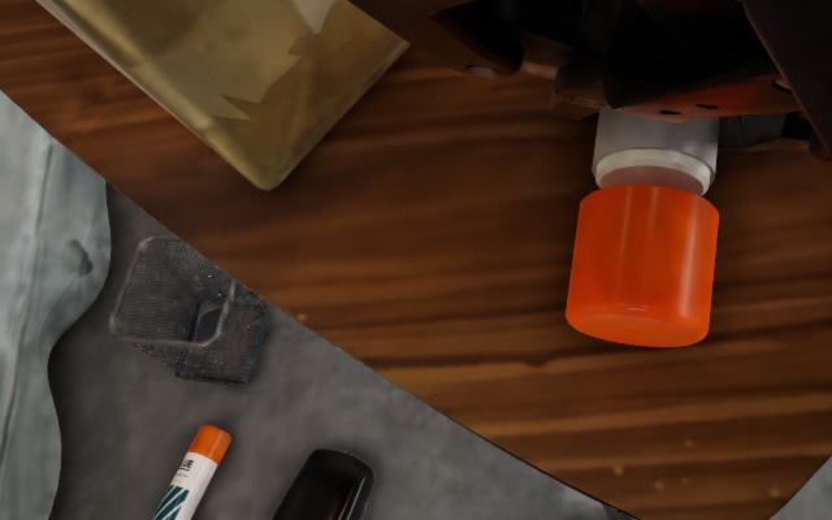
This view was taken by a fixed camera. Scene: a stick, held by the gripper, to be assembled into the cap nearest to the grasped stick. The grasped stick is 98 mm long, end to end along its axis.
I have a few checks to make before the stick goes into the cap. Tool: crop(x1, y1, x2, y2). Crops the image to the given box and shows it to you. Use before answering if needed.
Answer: crop(540, 80, 760, 300)
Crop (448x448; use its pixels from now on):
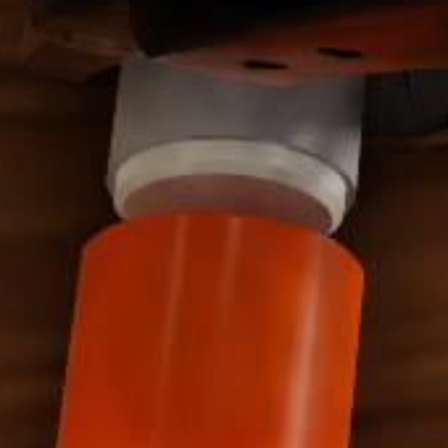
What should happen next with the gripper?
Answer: It's lined up and straight, so guide it straight in.
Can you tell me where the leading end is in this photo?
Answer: (225, 219)
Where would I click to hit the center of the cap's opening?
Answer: (218, 266)
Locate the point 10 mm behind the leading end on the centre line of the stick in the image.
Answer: (234, 130)
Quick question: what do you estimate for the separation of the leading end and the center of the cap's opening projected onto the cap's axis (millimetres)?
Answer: 5.1 mm
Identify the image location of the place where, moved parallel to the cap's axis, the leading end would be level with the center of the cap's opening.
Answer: (220, 267)
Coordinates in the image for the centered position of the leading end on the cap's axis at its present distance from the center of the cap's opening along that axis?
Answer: (224, 219)
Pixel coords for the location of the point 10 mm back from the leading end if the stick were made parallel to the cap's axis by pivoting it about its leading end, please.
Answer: (234, 129)
